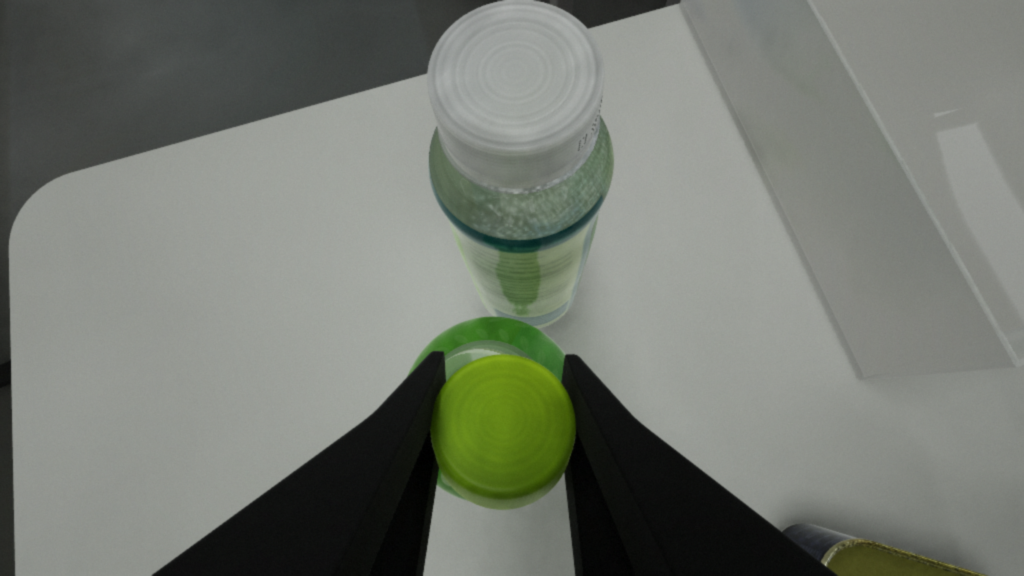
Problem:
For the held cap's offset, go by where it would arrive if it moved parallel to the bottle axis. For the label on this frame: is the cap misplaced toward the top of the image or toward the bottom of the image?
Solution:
Bottom
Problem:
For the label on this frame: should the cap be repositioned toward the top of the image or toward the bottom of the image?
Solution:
Top
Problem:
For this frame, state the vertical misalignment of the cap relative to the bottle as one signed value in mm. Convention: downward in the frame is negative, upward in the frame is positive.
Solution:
-6.8 mm
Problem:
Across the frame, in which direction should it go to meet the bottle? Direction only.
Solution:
left
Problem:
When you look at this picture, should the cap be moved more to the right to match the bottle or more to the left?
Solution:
left
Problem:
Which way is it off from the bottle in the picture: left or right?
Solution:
Right
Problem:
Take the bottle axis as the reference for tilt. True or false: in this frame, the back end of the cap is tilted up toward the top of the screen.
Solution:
True
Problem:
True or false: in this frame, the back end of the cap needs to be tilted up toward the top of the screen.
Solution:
False
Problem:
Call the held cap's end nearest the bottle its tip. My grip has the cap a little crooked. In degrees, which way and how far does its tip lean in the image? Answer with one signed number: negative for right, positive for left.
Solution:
4°
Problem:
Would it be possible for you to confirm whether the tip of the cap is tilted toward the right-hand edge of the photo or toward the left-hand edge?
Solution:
It is tilted toward the left-hand edge.
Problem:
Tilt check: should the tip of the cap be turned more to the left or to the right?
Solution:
right
